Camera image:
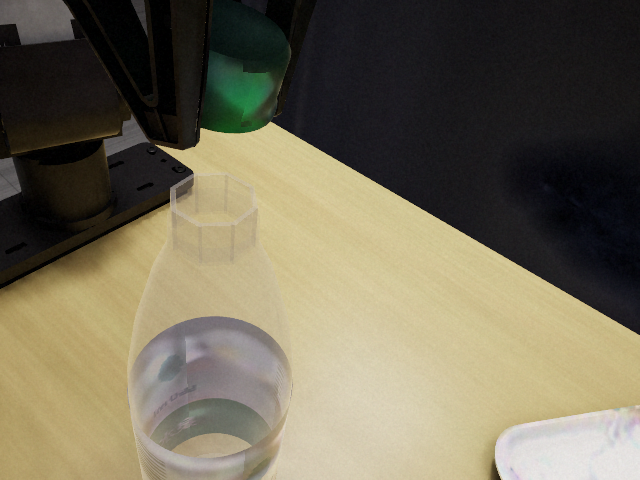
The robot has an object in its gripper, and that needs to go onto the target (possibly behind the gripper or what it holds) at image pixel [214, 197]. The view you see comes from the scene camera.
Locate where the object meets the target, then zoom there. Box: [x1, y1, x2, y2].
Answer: [40, 0, 370, 330]
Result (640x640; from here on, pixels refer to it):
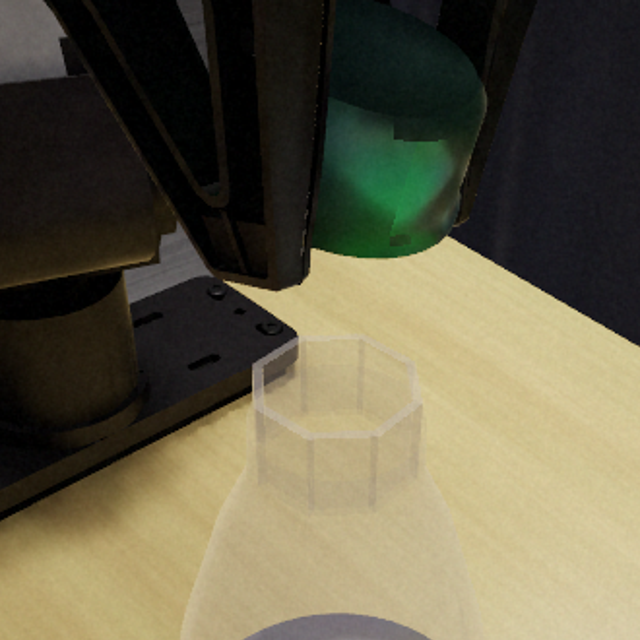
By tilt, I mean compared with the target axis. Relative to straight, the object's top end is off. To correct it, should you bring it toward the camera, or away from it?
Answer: away
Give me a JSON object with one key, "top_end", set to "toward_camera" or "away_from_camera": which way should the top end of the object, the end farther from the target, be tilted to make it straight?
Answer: {"top_end": "away_from_camera"}
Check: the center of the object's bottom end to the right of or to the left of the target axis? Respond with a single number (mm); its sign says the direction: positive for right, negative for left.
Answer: 0
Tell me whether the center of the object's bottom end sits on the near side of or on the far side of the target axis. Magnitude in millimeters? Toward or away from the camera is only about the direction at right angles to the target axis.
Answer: 10 mm to the far side
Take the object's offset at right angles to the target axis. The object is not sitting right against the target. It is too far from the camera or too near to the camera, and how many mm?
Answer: Too far from the camera, by 10 mm.
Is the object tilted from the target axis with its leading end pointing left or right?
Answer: left
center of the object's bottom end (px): (340, 180)
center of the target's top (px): (338, 383)
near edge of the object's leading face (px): (337, 255)
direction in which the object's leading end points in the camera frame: [-0.33, 0.64, 0.69]
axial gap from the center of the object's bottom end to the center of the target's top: 26 mm
